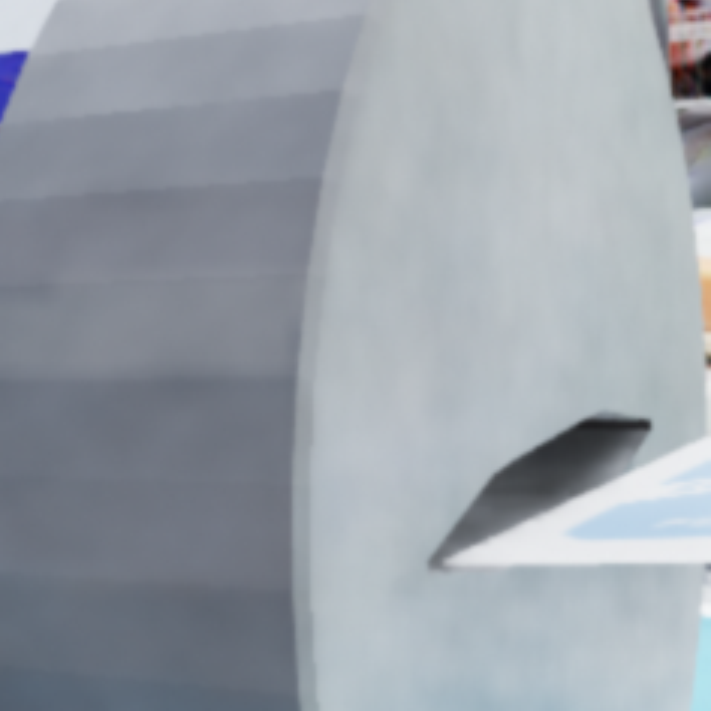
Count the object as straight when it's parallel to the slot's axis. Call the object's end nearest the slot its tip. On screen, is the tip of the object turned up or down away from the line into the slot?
down

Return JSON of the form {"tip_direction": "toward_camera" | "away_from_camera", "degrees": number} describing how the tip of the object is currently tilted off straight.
{"tip_direction": "away_from_camera", "degrees": 8}

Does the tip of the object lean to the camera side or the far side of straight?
It leans to the far side, by 8°.

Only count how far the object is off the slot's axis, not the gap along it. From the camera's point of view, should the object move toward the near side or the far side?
Toward the far side.

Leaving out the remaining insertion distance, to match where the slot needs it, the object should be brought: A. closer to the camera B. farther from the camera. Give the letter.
B
